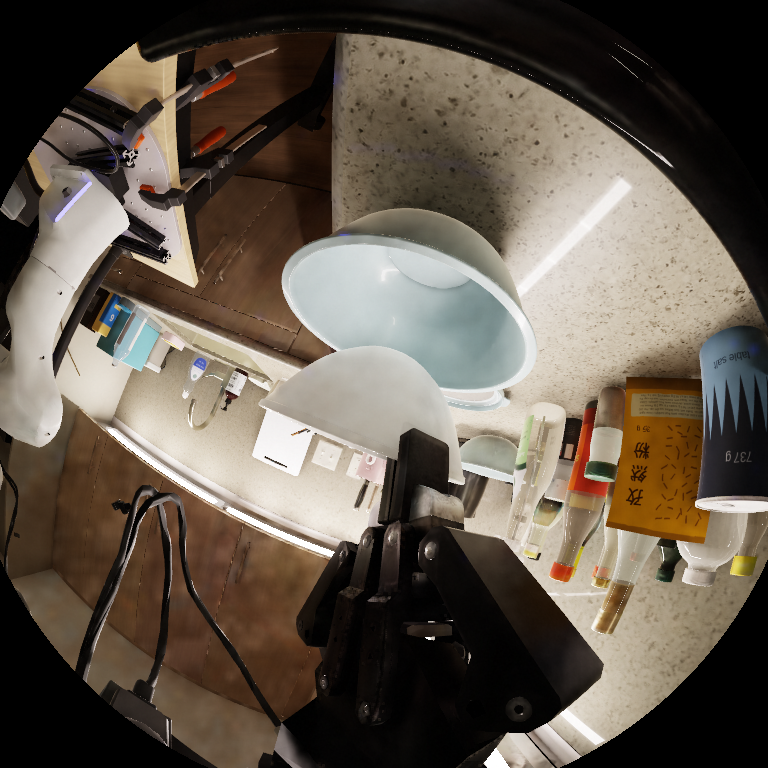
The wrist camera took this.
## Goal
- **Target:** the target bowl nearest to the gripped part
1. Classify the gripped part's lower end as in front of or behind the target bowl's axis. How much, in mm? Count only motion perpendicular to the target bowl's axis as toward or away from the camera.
9.8 mm in front
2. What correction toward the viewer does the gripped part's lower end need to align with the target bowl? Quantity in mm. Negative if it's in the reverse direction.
-9.8
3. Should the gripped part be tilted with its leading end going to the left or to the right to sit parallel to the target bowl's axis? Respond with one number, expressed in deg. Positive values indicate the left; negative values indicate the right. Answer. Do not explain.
0
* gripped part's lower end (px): [394, 358]
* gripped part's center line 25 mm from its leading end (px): [380, 394]
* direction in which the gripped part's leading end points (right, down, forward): [0.35, -0.90, 0.26]
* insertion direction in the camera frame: [0.34, -0.90, 0.27]
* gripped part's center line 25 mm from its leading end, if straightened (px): [380, 394]
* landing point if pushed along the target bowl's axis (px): [405, 329]
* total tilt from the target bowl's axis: 1 degree
